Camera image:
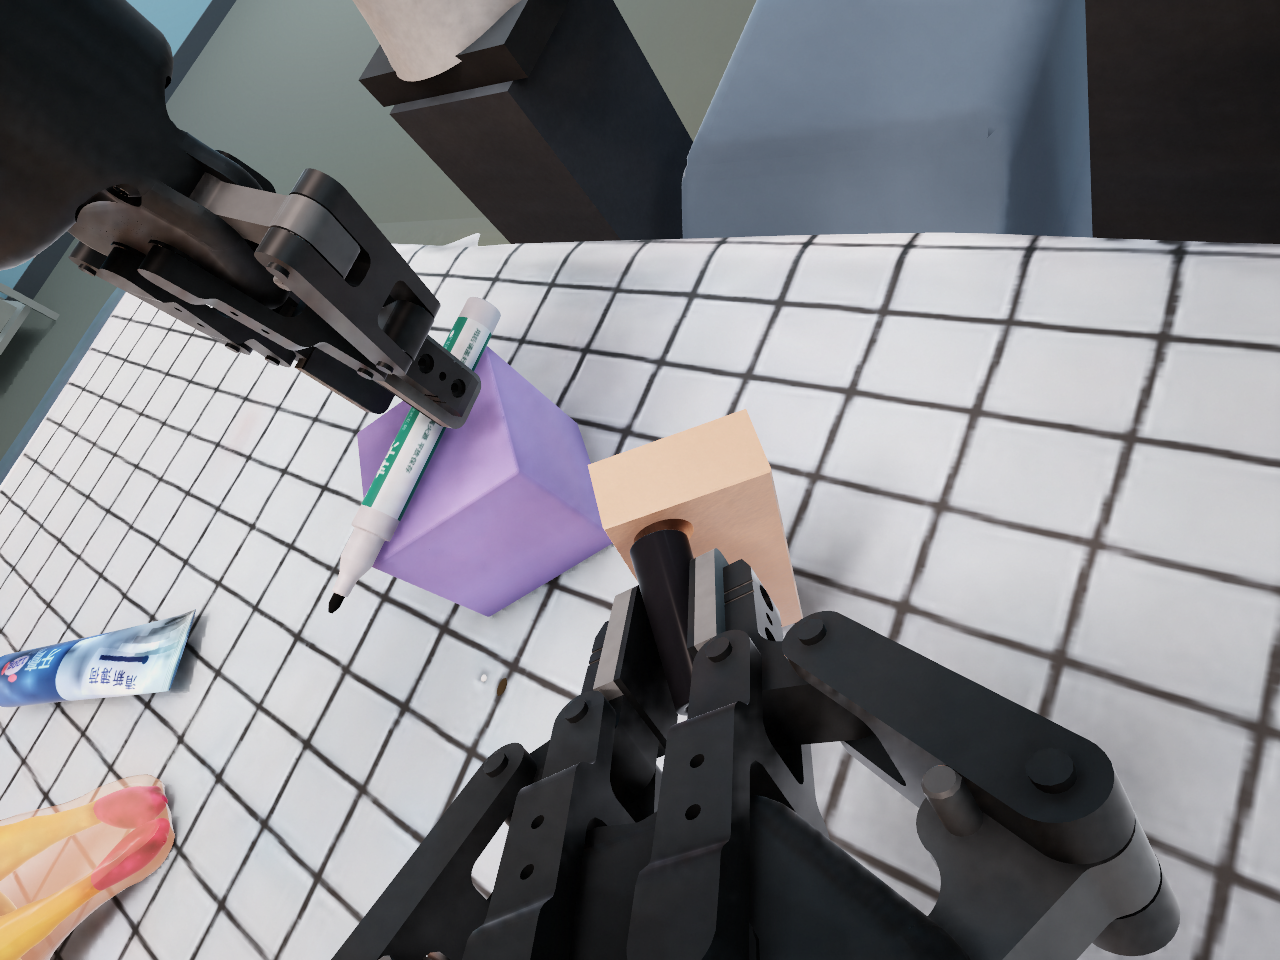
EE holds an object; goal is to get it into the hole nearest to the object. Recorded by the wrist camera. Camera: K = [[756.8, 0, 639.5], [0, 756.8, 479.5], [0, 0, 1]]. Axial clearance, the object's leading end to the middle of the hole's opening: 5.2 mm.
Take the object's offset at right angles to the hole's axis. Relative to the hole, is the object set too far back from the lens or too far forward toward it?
Too far forward toward the lens, 5.7 mm.
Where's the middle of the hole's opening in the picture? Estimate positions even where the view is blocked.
(663, 536)
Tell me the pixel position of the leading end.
(658, 545)
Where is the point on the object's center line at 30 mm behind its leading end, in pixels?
(691, 657)
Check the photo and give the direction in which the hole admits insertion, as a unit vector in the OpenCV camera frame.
[-0.23, -0.79, 0.57]
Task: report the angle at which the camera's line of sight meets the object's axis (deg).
62°
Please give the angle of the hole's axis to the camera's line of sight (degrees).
60°
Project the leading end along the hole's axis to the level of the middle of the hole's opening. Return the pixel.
(653, 527)
